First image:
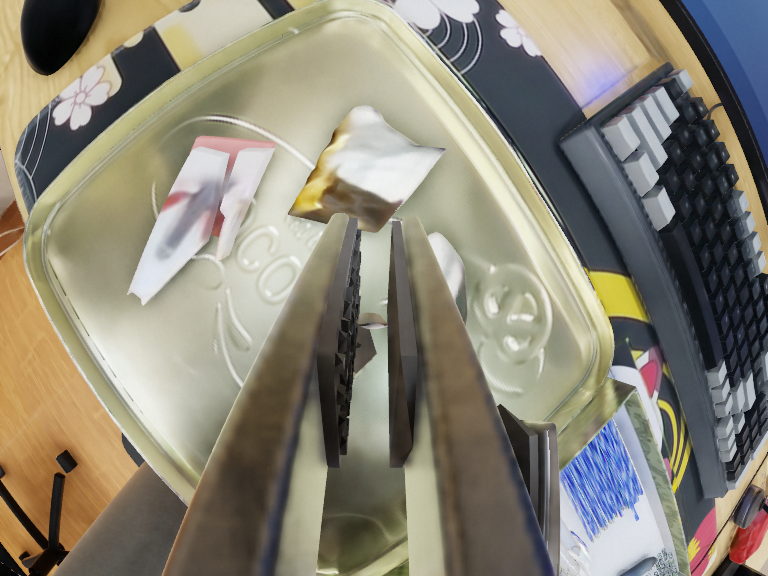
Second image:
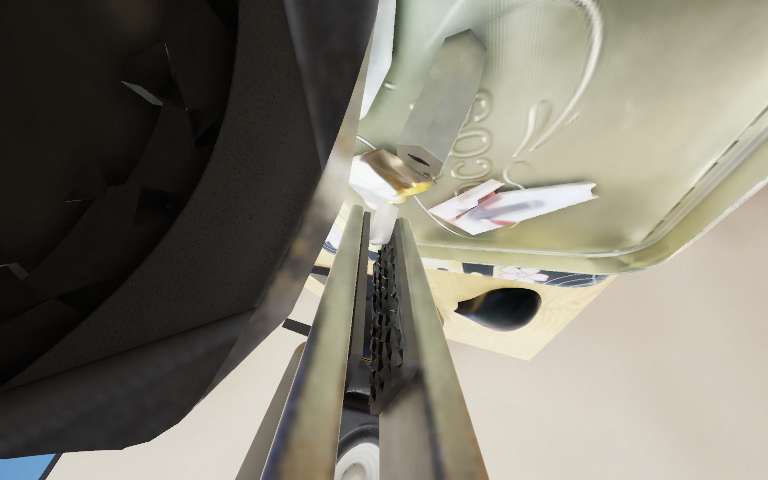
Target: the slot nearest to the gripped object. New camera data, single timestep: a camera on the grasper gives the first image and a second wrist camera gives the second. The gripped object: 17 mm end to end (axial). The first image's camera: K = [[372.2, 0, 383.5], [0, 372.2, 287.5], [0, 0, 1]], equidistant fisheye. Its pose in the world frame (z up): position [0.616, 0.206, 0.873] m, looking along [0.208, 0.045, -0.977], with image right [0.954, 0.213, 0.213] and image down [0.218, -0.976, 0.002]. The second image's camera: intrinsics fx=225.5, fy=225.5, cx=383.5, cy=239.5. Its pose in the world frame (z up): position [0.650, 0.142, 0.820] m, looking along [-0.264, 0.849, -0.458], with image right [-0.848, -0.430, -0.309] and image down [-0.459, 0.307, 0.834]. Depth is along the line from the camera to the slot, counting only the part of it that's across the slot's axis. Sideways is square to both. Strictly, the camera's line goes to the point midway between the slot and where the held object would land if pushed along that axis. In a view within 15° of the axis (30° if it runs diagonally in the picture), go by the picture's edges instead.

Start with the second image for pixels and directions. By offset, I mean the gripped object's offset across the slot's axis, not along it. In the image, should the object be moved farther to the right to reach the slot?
Yes
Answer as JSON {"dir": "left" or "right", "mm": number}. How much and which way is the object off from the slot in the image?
{"dir": "left", "mm": 2}
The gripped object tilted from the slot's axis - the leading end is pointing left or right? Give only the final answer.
left
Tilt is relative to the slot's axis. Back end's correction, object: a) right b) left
b
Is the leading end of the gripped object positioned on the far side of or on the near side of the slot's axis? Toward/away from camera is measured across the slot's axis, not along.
far side
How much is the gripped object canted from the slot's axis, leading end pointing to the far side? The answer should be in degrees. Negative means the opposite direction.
+28.8
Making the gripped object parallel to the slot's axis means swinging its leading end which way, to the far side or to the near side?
near side
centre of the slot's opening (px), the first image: (348, 345)
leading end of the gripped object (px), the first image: (366, 316)
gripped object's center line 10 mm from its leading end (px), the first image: (370, 321)
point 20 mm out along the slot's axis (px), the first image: (361, 323)
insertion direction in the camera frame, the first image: [-0.25, 0.42, 0.87]
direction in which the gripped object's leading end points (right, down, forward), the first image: [-0.16, -0.07, 0.98]
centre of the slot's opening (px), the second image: (418, 160)
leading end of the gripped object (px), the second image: (389, 203)
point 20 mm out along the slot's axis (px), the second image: (392, 214)
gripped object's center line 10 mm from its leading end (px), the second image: (382, 227)
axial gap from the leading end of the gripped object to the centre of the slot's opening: 17 mm
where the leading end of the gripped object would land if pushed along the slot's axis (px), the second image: (410, 160)
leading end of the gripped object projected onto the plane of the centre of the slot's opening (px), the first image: (355, 334)
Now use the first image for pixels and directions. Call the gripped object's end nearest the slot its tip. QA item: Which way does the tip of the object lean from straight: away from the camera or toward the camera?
The tip leans 28.0° away from the camera.
